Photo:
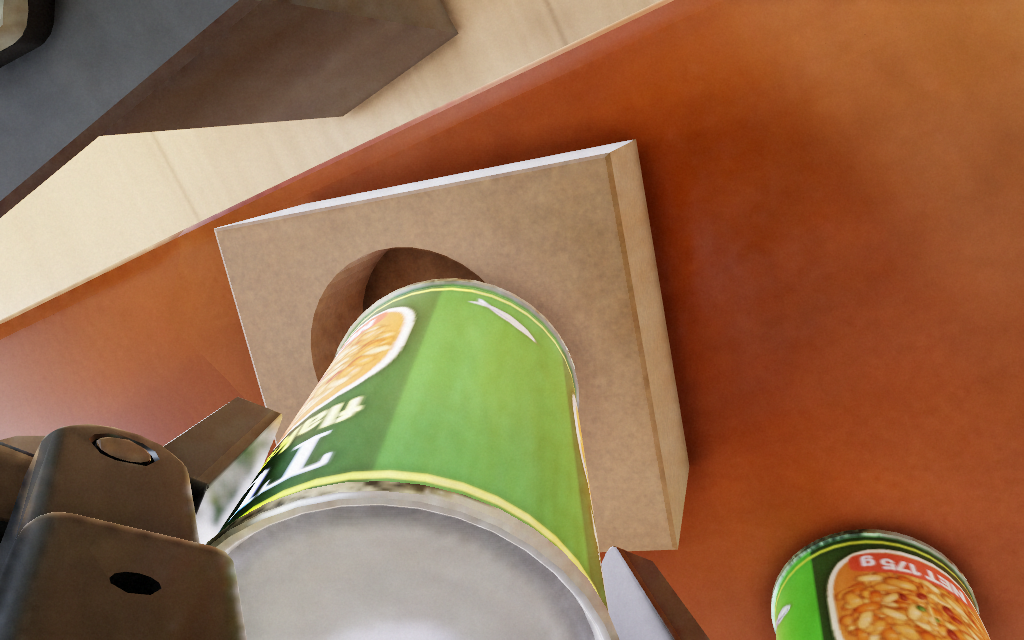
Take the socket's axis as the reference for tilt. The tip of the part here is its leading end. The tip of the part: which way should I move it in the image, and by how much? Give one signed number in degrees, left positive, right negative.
-15°

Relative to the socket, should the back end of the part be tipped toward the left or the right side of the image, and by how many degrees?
Toward the left side, 15 degrees

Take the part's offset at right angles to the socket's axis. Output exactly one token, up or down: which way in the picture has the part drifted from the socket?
down

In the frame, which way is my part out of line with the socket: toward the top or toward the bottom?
bottom

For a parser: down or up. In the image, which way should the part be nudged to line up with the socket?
up

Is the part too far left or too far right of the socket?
right
